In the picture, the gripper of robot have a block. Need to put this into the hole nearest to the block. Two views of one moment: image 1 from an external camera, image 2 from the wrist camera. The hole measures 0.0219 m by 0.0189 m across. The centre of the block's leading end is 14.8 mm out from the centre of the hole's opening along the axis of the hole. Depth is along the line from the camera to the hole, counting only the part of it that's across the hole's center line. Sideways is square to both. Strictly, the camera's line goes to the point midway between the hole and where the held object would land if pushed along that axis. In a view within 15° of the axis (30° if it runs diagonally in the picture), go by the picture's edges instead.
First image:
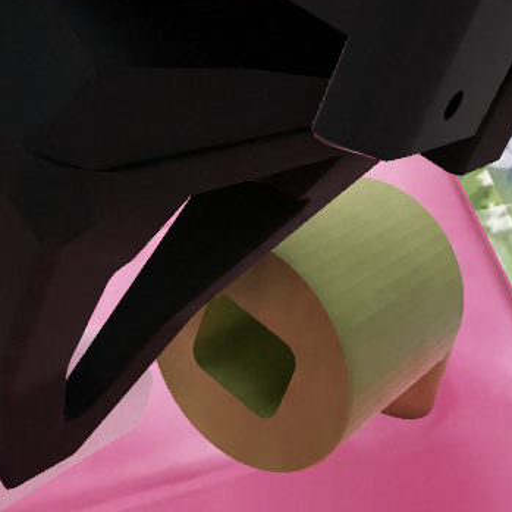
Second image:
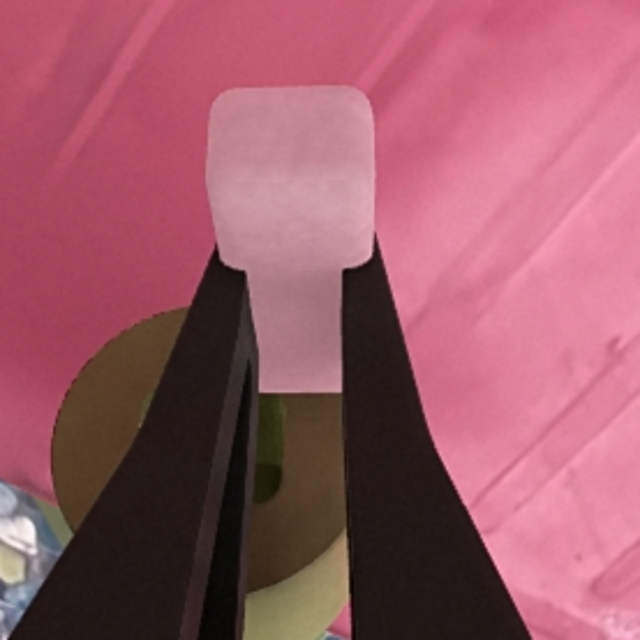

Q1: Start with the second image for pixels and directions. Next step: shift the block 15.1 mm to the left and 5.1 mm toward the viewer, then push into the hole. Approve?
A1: Not yet. Twist the block 2 degrees clockwise, as seen from its rear end. Then make that move, and slide it straight in.
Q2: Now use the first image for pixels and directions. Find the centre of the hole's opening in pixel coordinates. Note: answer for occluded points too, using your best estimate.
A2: [242, 356]
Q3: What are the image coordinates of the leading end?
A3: [121, 372]
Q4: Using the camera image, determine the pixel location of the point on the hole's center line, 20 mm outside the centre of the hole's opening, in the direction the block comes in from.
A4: [164, 403]
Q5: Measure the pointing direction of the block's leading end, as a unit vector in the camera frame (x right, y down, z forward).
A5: [0.48, -0.28, 0.83]
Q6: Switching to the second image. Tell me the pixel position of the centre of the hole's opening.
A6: [210, 442]
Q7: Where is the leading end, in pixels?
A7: [305, 353]
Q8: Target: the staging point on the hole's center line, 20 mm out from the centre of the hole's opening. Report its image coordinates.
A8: [196, 381]
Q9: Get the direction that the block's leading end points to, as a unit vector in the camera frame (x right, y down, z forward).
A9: [0.03, 0.43, 0.90]
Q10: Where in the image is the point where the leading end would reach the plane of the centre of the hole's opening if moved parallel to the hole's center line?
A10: [307, 400]
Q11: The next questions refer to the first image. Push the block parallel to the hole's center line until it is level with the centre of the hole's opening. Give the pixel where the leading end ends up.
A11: [179, 341]
